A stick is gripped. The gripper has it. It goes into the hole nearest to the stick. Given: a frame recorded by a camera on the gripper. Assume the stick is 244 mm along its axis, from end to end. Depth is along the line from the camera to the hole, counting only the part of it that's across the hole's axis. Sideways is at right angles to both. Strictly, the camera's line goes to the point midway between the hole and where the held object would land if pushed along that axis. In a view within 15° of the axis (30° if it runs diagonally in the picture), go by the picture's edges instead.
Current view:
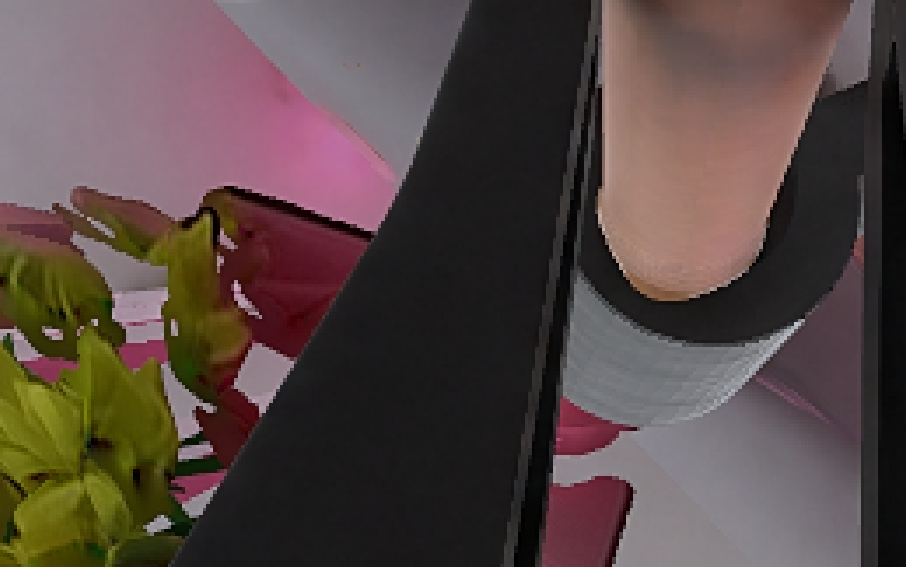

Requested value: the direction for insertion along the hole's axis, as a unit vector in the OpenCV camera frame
[-0.16, 0.31, 0.94]
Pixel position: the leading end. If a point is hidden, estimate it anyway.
(682, 215)
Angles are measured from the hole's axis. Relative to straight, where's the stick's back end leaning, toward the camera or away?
It's leaning toward the camera.
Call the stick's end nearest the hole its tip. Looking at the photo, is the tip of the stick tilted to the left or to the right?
To the right.
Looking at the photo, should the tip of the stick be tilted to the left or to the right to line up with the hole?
To the left.
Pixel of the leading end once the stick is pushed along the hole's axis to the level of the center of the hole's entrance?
(677, 224)
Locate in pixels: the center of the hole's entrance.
(709, 192)
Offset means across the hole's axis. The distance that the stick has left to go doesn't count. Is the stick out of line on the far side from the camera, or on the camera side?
On the camera side, 5.2 mm.
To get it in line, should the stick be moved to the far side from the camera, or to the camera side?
To the far side from the camera, 5.2 mm.
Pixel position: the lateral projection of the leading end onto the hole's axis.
(715, 183)
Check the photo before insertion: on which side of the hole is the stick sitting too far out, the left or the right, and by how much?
The left, 1.2 mm
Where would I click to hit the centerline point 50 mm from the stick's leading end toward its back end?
(700, 120)
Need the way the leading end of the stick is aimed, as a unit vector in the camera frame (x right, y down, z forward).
[-0.05, 0.24, 0.97]
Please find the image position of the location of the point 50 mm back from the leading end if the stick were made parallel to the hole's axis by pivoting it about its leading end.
(760, 82)
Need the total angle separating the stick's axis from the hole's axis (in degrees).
8°
